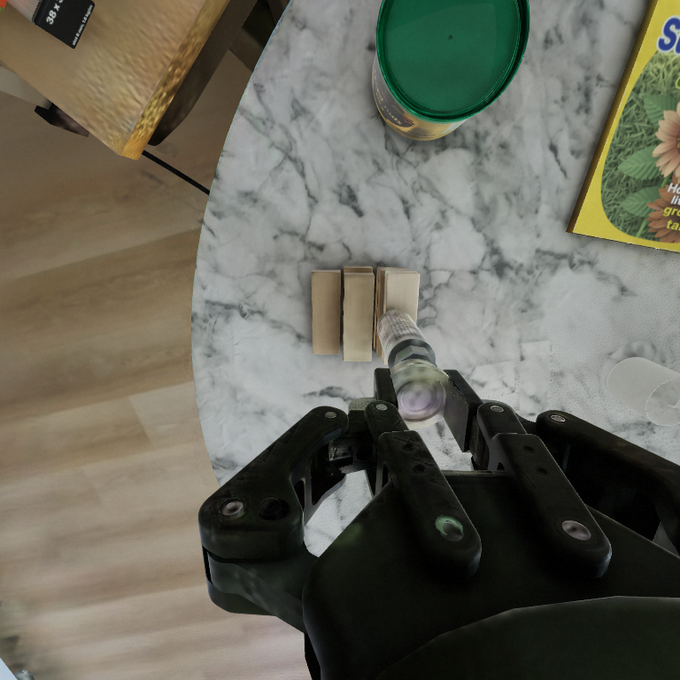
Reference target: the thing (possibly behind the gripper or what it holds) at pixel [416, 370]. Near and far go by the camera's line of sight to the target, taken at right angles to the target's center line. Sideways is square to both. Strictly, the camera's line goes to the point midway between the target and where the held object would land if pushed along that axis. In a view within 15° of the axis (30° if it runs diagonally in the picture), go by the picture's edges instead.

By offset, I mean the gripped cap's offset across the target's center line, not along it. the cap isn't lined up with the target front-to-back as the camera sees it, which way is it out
forward, toward the camera
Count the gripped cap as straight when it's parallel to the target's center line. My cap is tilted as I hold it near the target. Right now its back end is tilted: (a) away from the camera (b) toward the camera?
a
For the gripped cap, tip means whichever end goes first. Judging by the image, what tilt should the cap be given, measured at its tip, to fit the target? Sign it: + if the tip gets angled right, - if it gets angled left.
-4°
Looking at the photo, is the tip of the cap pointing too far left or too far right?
It's pointing too far right.
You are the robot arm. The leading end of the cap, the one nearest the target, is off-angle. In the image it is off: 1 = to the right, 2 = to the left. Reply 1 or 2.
1
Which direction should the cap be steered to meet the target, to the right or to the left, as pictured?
It should be steered to the right.
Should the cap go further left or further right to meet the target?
right
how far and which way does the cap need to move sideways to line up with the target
4.8 mm right
